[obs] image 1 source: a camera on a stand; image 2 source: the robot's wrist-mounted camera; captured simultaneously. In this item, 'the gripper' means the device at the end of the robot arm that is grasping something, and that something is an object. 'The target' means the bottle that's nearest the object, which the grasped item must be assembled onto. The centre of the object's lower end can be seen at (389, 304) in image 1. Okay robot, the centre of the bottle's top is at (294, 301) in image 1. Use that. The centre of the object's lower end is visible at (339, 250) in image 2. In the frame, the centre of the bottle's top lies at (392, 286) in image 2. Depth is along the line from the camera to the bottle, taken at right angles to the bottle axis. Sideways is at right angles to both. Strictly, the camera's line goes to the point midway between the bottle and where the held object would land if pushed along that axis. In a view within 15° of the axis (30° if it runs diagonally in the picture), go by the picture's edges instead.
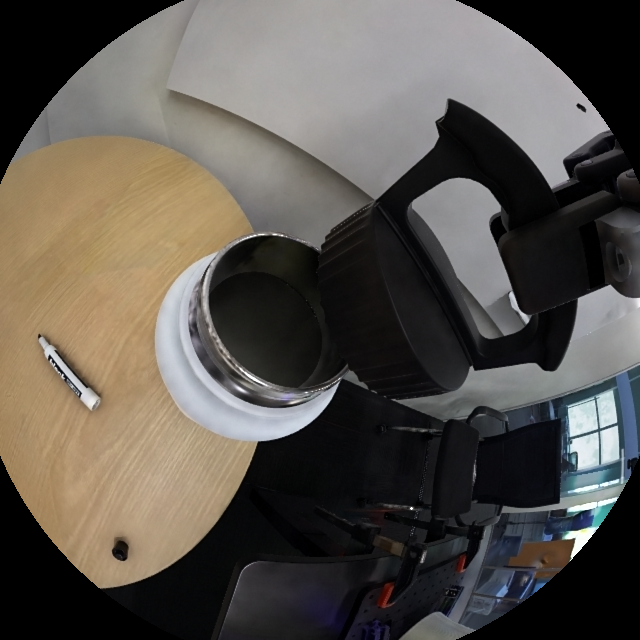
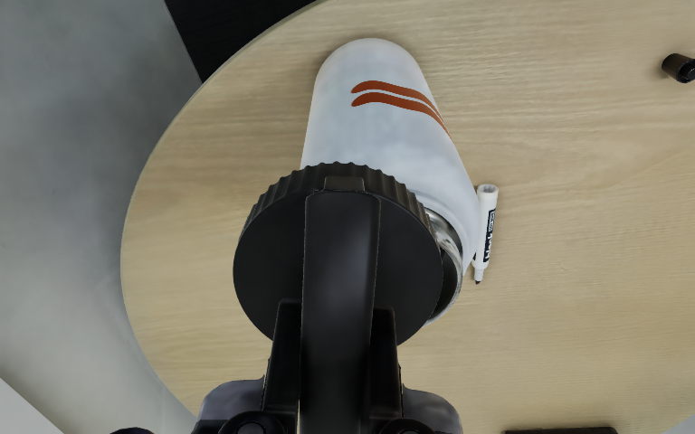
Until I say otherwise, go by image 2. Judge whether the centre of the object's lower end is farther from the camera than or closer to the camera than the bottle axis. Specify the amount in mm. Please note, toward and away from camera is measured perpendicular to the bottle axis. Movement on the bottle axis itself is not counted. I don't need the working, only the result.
closer, 28 mm
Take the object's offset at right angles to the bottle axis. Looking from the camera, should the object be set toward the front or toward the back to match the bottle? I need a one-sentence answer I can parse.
It should be set toward the back.
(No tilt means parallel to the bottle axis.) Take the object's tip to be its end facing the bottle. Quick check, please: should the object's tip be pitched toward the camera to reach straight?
Yes
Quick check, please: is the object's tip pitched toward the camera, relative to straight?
No
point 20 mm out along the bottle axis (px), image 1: (330, 268)
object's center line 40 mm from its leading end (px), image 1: (491, 264)
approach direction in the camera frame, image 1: [-0.53, 0.36, 0.77]
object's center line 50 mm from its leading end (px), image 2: (334, 346)
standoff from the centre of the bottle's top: 9 mm
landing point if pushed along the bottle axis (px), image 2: (339, 235)
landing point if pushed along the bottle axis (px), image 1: (372, 314)
